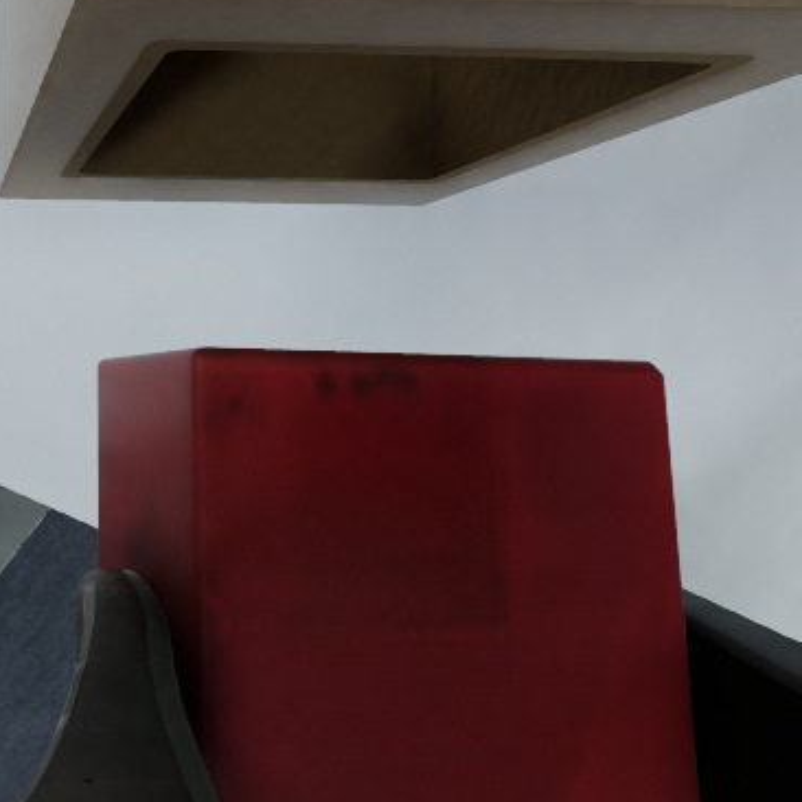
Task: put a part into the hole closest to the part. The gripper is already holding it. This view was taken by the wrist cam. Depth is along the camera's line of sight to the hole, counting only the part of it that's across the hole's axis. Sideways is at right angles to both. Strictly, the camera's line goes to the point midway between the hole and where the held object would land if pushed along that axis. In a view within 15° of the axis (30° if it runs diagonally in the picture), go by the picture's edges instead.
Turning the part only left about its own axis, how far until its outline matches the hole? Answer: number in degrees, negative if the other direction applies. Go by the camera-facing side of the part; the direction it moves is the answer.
1
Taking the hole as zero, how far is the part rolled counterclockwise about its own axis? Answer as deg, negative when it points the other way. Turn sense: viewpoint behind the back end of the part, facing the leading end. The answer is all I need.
-1
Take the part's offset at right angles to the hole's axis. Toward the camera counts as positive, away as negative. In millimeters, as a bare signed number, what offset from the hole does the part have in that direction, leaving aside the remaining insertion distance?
-5
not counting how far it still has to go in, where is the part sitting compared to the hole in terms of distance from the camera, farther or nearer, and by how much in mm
farther, 5 mm
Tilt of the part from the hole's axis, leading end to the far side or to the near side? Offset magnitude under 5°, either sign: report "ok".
ok
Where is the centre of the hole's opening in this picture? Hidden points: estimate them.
(329, 130)
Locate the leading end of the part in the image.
(332, 354)
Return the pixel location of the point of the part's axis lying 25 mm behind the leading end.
(337, 560)
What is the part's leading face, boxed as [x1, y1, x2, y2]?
[95, 346, 686, 360]
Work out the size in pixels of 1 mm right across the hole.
8.9
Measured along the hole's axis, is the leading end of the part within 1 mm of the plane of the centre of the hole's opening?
no
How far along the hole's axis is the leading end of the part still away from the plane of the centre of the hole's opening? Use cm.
2.7 cm
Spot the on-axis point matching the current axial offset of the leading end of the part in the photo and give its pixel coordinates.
(333, 353)
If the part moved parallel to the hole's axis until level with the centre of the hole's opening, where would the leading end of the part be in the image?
(329, 139)
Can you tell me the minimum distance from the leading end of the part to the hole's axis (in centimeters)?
0.5
